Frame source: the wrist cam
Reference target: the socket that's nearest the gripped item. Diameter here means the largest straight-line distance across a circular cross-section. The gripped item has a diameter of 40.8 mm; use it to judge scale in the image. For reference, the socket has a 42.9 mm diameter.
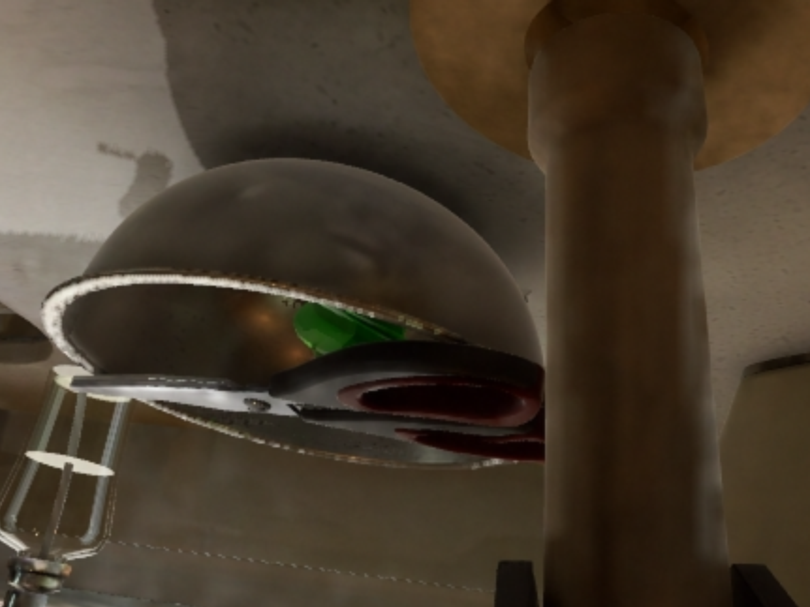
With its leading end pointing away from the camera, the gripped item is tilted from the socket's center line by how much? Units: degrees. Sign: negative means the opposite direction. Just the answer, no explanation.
1
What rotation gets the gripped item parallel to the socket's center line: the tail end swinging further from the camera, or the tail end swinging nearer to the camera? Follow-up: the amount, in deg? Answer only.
Further, 1°
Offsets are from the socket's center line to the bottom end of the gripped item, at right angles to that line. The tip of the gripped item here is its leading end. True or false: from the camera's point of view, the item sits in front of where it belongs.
False
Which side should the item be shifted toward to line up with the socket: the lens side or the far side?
the lens side
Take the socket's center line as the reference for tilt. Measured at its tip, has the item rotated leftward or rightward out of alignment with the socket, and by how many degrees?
Leftward, 8°
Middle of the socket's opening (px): [614, 57]
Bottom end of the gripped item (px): [613, 73]
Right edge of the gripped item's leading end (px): [698, 71]
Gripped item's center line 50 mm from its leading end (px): [622, 261]
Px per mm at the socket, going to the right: 4.3
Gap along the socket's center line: 2.8 mm
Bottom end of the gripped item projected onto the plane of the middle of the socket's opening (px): [615, 63]
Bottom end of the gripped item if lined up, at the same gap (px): [613, 66]
